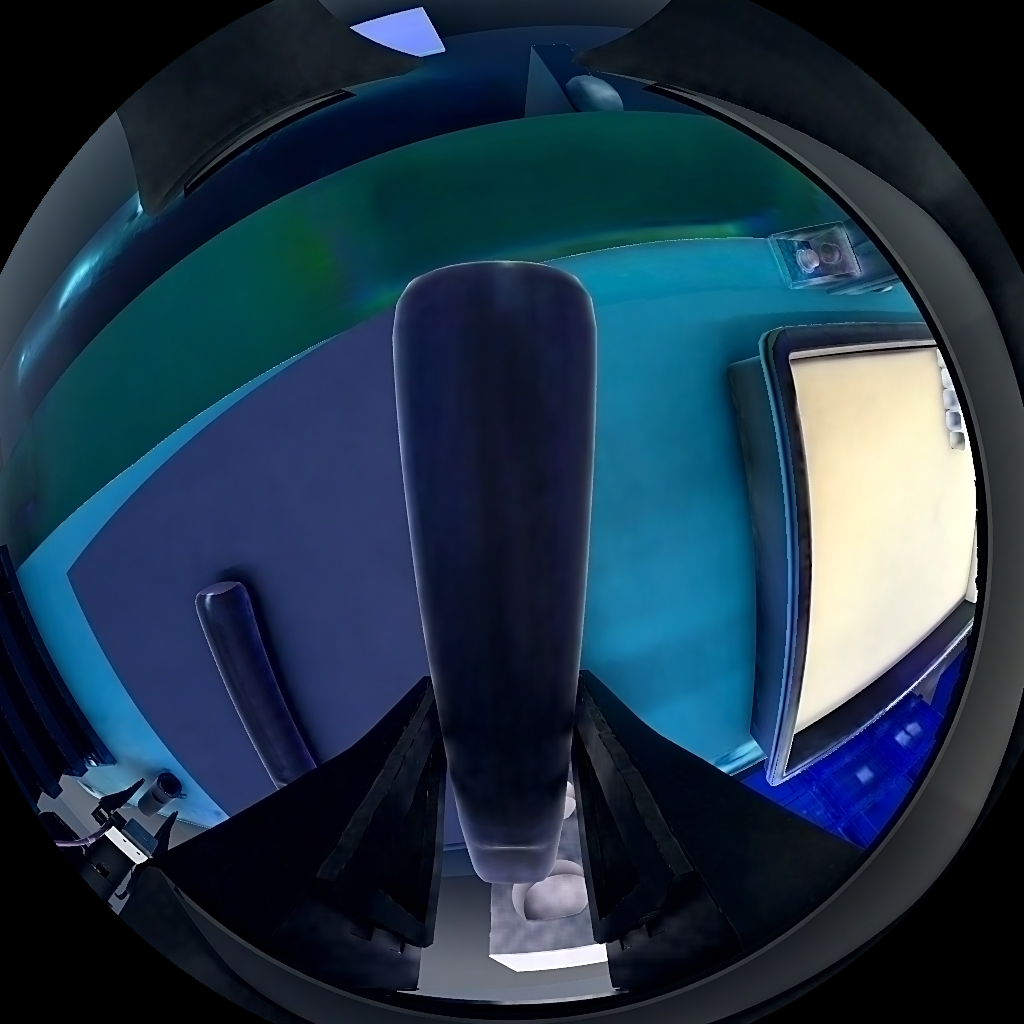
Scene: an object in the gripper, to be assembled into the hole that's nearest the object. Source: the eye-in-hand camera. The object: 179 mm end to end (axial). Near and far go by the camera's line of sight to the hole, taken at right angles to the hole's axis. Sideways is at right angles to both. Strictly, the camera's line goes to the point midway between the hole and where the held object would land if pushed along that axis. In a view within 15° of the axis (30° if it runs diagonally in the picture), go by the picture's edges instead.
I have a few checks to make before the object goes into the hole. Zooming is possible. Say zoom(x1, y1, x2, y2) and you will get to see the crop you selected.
zoom(280, 620, 650, 990)
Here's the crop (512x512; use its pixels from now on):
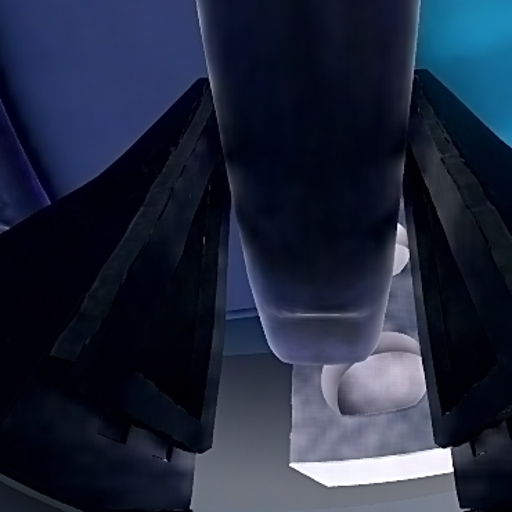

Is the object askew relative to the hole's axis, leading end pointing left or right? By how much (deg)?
left, 10.4 degrees

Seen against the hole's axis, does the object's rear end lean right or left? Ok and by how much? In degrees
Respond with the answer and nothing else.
right, 10.4 degrees

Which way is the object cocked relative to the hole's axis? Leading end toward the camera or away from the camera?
away

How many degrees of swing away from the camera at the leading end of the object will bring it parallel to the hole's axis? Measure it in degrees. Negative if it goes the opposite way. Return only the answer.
-12.7

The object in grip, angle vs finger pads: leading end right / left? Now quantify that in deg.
left, 0.1 degrees

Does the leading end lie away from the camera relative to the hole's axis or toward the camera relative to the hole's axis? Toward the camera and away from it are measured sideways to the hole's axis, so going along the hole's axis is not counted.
away

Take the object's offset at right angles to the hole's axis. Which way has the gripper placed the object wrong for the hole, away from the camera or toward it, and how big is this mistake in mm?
Away from the camera, 10.9 mm.

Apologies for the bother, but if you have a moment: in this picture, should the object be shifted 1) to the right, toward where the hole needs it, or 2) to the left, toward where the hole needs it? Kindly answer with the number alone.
1

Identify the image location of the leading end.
(323, 324)

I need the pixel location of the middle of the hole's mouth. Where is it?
(374, 374)

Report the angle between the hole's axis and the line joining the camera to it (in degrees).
24.7 degrees

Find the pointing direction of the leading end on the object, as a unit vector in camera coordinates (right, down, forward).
[0.02, 0.95, 0.31]

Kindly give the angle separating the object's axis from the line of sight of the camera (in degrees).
21.3 degrees

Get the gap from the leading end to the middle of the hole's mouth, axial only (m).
0.0273 m

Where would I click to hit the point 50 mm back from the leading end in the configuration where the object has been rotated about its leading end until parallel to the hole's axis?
(262, 231)

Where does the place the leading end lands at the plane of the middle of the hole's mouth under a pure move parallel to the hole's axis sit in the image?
(347, 357)
